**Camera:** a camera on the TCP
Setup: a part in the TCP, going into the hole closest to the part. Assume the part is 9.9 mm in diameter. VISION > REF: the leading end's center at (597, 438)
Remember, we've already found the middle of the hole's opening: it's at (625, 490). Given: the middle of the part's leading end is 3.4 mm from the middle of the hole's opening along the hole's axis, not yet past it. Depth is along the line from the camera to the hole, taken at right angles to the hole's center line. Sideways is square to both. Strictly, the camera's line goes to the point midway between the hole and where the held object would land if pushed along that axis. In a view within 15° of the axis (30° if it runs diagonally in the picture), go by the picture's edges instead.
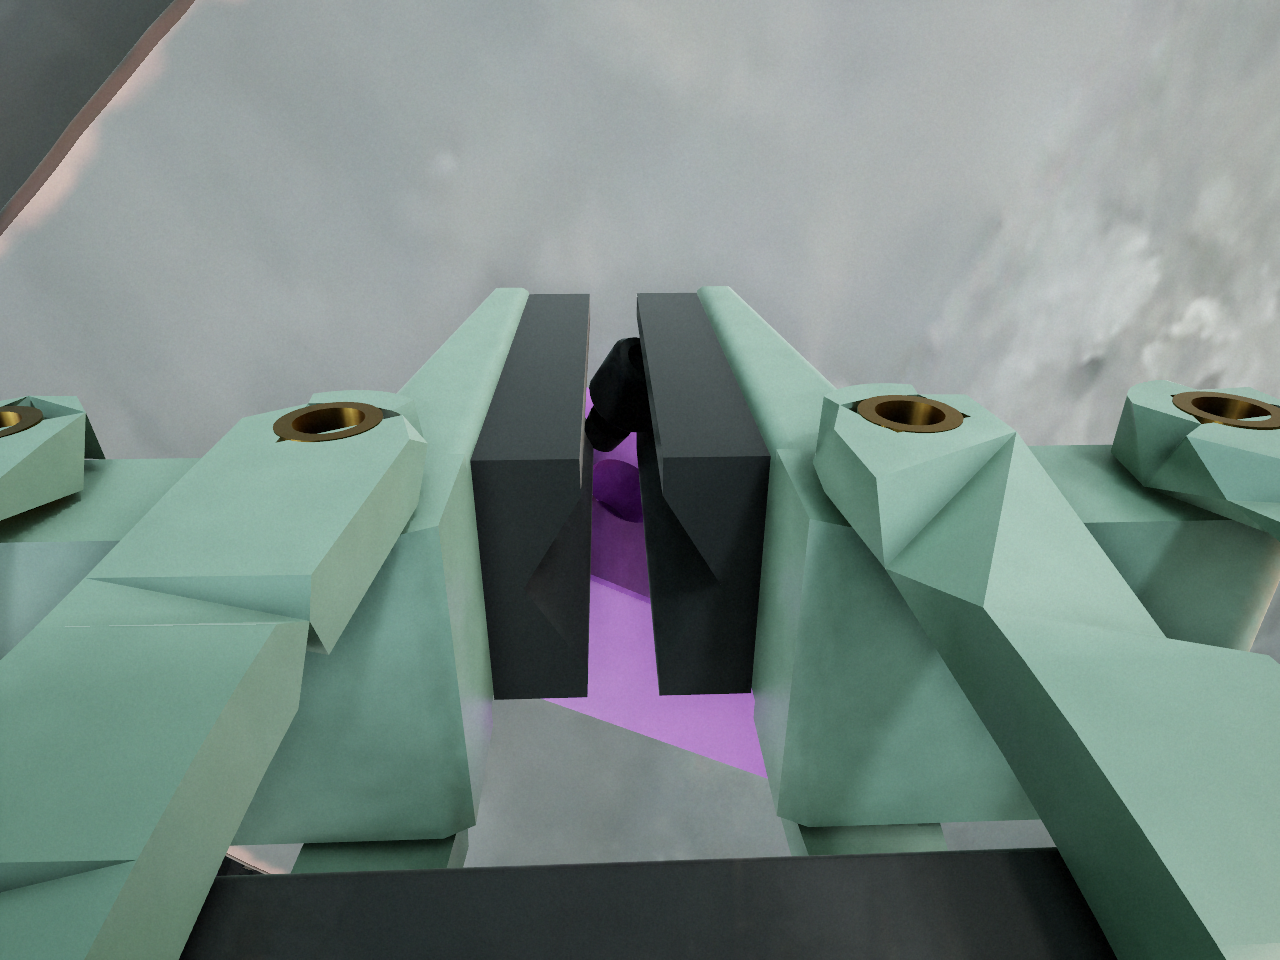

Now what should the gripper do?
Shift the part 6.8 mm right and 1.5 mm closer to the camera. Then guide it straight in.
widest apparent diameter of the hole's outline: 81 px
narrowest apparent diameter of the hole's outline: 52 px
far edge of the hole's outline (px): (638, 468)
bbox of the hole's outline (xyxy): [588, 459, 660, 522]
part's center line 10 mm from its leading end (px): (634, 387)
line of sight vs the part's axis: 51 deg
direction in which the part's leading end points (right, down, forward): [-0.49, 0.60, 0.63]
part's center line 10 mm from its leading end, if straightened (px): (632, 385)
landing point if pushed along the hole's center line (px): (587, 455)
